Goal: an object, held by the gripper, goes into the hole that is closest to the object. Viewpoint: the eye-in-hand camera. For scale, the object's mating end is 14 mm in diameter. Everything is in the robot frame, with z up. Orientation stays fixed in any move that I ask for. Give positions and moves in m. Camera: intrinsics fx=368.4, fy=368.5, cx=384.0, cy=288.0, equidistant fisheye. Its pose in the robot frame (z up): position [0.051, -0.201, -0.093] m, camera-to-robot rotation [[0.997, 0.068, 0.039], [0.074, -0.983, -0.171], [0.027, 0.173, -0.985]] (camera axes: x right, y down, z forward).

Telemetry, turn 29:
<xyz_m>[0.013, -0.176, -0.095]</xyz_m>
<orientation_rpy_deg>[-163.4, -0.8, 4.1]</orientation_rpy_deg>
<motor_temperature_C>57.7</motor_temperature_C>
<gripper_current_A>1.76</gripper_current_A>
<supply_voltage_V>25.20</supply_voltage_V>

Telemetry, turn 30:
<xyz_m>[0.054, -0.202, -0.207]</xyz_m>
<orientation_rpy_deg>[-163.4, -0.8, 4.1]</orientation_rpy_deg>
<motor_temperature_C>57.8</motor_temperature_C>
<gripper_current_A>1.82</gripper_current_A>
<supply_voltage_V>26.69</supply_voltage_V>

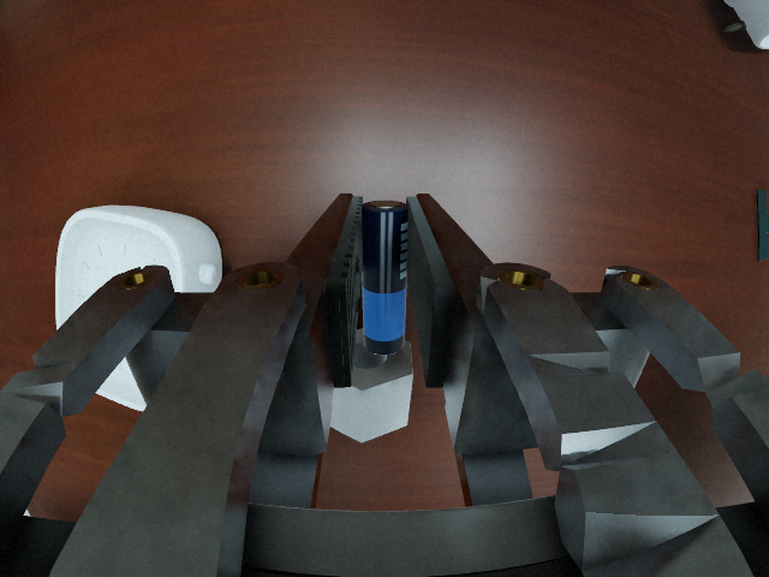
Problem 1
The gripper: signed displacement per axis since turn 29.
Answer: [0.041, -0.026, -0.112]

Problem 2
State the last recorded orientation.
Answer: [-163.4, -0.8, 4.1]

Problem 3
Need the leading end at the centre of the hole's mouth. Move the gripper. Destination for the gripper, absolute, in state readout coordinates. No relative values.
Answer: [0.048, -0.206, -0.208]

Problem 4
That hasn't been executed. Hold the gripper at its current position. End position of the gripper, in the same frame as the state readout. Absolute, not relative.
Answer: [0.054, -0.202, -0.207]
